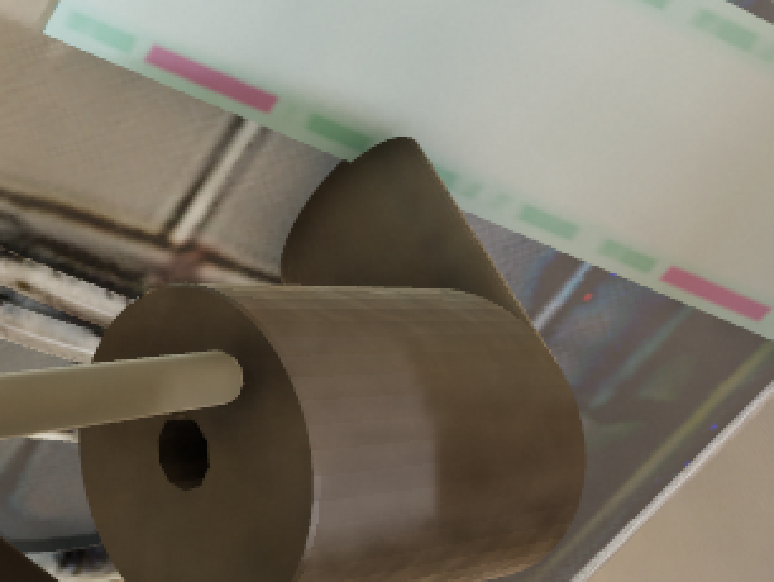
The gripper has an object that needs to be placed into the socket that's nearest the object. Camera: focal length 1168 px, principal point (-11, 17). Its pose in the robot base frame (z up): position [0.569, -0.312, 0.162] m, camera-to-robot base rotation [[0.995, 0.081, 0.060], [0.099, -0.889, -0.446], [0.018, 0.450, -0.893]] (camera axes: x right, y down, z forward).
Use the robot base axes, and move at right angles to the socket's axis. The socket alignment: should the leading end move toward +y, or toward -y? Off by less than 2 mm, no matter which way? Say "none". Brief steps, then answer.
Move toward the bottom of the picture ≈ 7.4 mm, along [0.12, -0.68, 0.72]
Move away from the viewer ≈ 9.6 mm, along [-0.51, -0.67, -0.55]
y: 7.4 × -0.68 + 9.6 × -0.67 = -11.5 mm
=> -y
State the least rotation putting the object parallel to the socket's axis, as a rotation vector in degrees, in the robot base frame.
[-1, -4, 0]
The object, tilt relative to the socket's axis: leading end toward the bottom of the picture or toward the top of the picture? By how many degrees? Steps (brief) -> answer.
Leading end at (226, 376)
20 mm back along its center line: (86, 394)
If it were straight, that would be at (79, 382)
The difference has a component of 13.0 px toward the bottom of the picture
At about 11.09 px/mm, that's 13.0 / 11.09 = 1.2 mm
Its tail end leans asin(1.2 / 20) = 3° that way, so its leading end points toward the top of the picture
=> up, 3°
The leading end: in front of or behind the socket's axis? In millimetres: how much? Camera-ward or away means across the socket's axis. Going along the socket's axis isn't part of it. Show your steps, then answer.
Leading end at (226, 376), socket at (183, 452)
Gap along the axis ≈ 1.9 mm
Pushed straight in, it lands at (238, 375)
Its miss has a component of 64.5 px toward the viewer
Scale that way ≈ 6.7 px/mm
Offset = 64.5 / 6.7 = 9.6 mm
=> in front, 9.6 mm
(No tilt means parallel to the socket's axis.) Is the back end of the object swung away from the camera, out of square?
No
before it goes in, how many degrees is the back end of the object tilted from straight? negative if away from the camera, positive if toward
+2°
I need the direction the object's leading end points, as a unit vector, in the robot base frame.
[0.83, -0.28, -0.49]
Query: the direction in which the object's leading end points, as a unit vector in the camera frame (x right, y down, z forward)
[0.79, 0.10, 0.61]
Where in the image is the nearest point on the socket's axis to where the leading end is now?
(170, 453)
